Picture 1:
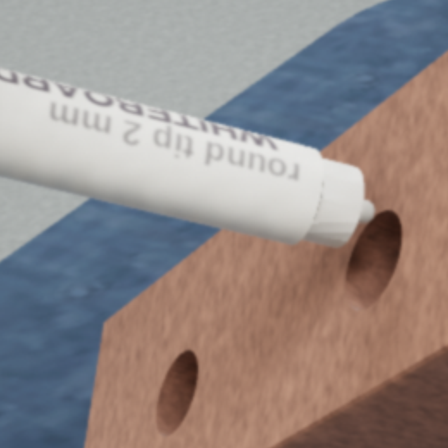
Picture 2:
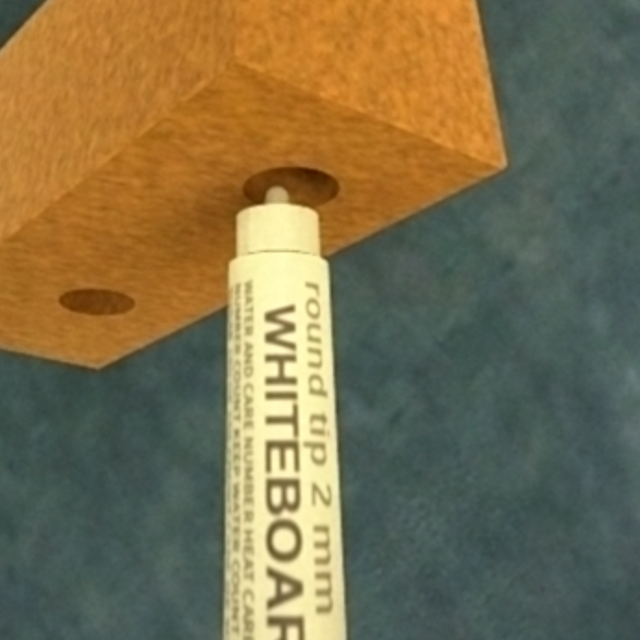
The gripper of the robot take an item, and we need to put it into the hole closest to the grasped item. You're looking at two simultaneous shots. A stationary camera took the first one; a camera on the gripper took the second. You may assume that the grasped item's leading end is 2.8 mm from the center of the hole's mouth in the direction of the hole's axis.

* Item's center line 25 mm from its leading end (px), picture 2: [279, 345]
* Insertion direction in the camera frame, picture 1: [0.88, 0.31, 0.37]
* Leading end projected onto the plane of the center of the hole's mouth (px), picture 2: [276, 172]
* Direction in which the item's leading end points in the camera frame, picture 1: [0.92, 0.21, 0.33]
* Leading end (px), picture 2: [276, 187]
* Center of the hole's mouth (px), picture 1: [373, 260]
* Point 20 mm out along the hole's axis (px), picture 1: [267, 221]
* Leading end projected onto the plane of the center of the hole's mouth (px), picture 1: [388, 219]
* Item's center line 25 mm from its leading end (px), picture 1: [233, 179]
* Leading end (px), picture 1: [373, 214]
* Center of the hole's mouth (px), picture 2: [291, 189]
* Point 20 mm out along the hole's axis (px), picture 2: [294, 303]
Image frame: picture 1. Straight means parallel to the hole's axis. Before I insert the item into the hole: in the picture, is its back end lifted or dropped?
Dropped
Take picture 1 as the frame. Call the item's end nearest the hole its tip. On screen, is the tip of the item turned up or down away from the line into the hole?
up
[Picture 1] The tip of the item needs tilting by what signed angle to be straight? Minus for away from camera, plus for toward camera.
-2°
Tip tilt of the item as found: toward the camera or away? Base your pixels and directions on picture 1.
As found, the tip is tilted 2° toward the camera.
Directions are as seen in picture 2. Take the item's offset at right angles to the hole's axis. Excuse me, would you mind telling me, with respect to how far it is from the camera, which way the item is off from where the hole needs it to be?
Too near the camera
